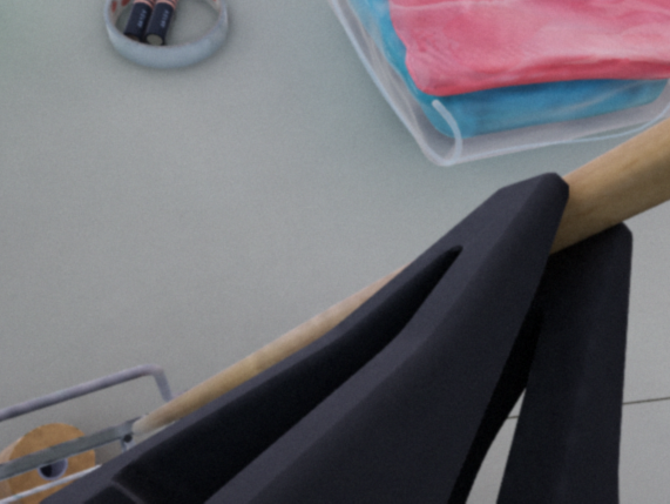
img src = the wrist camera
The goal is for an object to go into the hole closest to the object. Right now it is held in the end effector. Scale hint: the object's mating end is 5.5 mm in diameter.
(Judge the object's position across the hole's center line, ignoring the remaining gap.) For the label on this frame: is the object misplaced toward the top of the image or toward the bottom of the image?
Bottom

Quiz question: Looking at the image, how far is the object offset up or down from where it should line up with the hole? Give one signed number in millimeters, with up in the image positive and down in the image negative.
-1.3 mm

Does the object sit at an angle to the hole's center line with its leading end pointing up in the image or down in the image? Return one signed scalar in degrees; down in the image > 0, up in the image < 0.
-1

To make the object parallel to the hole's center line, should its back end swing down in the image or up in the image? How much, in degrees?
Up, 1°

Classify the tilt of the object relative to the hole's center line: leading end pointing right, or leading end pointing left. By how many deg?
Right, 3°

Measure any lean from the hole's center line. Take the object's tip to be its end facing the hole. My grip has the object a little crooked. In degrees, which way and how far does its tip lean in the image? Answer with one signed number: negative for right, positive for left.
-3°
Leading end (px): [139, 428]
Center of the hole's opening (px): [52, 465]
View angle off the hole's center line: 14°
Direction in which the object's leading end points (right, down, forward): [-0.57, 0.39, 0.72]

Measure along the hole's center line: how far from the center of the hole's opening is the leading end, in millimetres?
Unclear when looking along the axis: roughly 96 to 135 mm. A look from the side would settle it.
